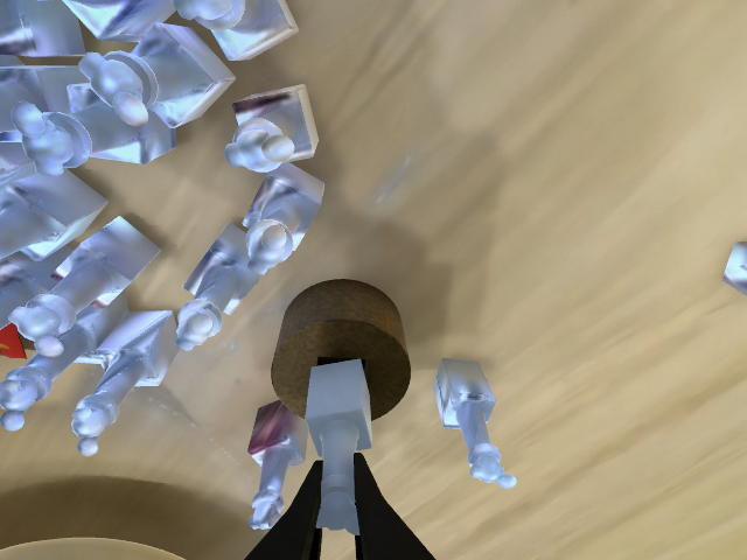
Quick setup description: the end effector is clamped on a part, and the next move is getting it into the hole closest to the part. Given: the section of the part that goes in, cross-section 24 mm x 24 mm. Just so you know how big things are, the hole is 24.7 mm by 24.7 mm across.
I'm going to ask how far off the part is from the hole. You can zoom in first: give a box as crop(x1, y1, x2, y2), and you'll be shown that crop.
crop(190, 280, 470, 560)
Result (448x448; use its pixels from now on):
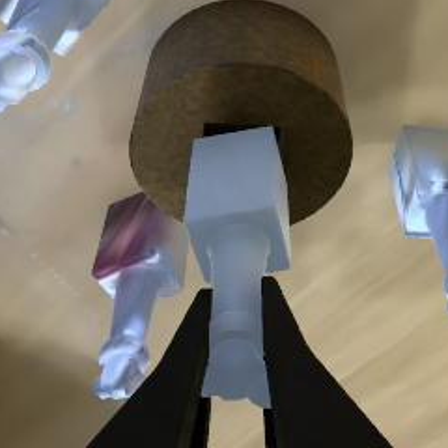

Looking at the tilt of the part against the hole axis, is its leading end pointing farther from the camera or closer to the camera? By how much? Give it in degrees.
farther, 0.8°

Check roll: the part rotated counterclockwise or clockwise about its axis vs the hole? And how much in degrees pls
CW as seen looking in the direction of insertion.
counterclockwise, 17.1°

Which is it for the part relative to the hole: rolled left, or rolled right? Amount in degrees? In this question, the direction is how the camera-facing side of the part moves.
left, 17.1°

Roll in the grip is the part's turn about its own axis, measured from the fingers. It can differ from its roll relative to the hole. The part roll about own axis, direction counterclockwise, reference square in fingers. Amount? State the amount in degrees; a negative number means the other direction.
11.8

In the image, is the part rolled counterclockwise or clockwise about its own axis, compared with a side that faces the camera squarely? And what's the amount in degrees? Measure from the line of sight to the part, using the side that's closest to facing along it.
counterclockwise, 13.7°

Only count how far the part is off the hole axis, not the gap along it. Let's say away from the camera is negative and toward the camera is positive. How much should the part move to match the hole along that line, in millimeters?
+1.5 mm

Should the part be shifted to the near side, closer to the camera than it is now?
Yes

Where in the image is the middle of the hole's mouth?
(242, 156)

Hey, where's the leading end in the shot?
(241, 161)

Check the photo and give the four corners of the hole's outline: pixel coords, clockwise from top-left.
(203, 122), (287, 127), (278, 189), (199, 185)

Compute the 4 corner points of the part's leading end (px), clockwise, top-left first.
(193, 138), (272, 124), (287, 184), (212, 197)

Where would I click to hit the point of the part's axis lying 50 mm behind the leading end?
(237, 303)

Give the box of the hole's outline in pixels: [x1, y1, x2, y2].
[199, 122, 287, 189]

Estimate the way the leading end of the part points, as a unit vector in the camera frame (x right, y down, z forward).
[-0.05, -0.46, 0.89]

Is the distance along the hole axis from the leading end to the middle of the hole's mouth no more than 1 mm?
yes

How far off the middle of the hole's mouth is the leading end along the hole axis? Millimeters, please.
0.5 mm

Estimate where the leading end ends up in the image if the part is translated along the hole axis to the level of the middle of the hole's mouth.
(241, 160)
